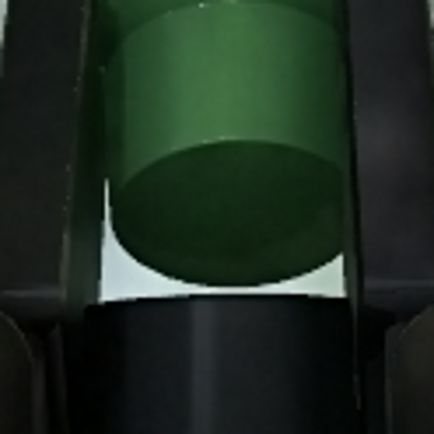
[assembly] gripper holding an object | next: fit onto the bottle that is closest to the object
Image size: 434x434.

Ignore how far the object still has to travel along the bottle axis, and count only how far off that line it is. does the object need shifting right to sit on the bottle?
yes

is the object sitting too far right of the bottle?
no

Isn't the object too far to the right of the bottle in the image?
No

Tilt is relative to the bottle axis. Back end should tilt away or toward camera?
toward

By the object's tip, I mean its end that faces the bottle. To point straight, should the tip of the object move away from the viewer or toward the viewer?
away
